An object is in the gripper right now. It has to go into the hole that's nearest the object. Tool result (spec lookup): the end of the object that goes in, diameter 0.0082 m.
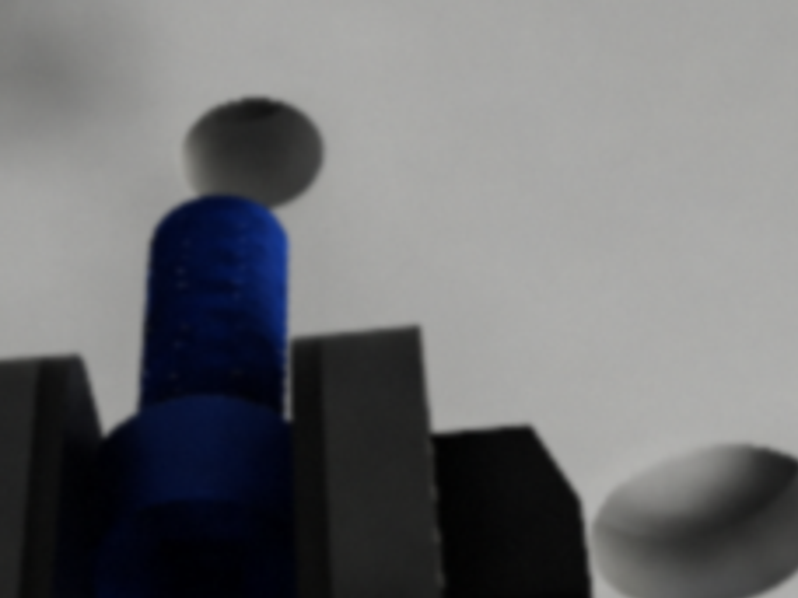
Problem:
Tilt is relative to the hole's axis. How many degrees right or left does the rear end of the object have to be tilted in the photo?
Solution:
5° right.
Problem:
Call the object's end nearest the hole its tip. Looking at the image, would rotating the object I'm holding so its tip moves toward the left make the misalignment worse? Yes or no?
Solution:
No
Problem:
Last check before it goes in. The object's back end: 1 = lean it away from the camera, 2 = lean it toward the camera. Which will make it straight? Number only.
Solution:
1
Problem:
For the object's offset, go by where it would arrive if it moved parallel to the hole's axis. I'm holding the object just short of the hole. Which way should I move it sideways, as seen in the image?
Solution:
Right.
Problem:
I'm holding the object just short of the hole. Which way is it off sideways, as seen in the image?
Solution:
Left.
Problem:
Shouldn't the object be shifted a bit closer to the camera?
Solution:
No
